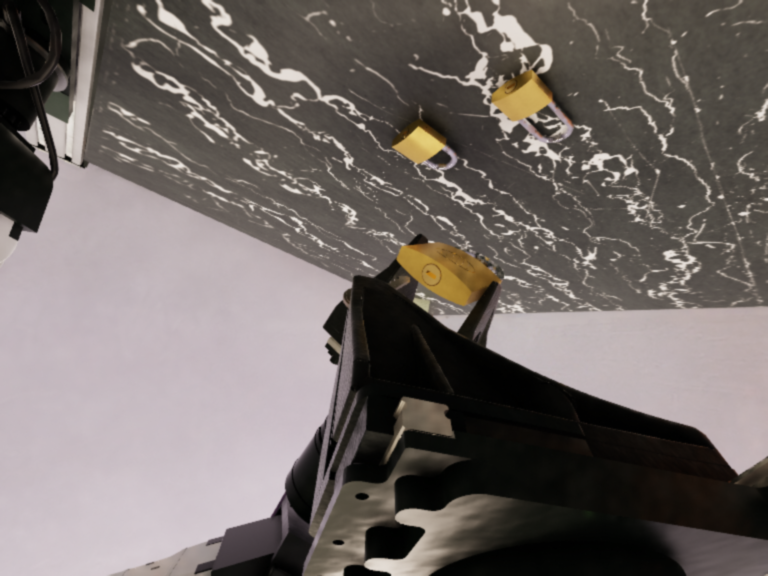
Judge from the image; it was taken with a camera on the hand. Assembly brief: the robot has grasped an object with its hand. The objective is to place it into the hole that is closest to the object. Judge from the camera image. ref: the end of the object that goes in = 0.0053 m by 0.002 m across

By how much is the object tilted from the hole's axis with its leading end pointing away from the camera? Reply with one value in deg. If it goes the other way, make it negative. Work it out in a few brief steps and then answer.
Leading end at (408, 278)
10 mm back along its center line: (397, 284)
If it were straight, that would be at (395, 281)
The difference has a component of 0.5 px toward the camera
At about 1.73 px/mm, that's 0.5 / 1.73 = 0.3 mm
Its tail end leans asin(0.3 / 10) = 2° that way, so its leading end points away from the camera
So: 2
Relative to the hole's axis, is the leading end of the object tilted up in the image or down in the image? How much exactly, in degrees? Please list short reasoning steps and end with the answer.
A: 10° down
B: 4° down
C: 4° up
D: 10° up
Leading end at (408, 278)
10 mm back along its center line: (397, 284)
If it were straight, that would be at (395, 281)
The difference has a component of 3.8 px down in the image
At about 2.2 px/mm, that's 3.8 / 2.2 = 1.7 mm
Its tail end leans asin(1.7 / 10) = 10° that way, so its leading end points up in the image
So: D
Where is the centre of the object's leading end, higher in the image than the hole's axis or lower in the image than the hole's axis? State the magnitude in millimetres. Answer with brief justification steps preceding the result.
Leading end at (408, 278), hole at (431, 274)
Gap along the axis ≈ 22.2 mm
Pushed straight in, it lands at (433, 272)
Its miss has a component of 1.5 px up in the image
Scale that way ≈ 1.92 px/mm
Offset = 1.5 / 1.92 = 0.8 mm
So: higher, 0.8 mm
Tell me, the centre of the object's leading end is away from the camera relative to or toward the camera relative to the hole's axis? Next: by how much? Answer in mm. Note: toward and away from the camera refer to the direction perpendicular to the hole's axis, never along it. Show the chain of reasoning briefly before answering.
Leading end at (408, 278), hole at (431, 274)
Gap along the axis ≈ 22.2 mm
Pushed straight in, it lands at (433, 272)
Its miss has a component of 2.3 px toward the camera
Scale that way ≈ 1.63 px/mm
Offset = 2.3 / 1.63 = 1.4 mm
So: toward, 1.4 mm
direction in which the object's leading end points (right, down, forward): [0.56, -0.31, 0.77]
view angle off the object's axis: 36°
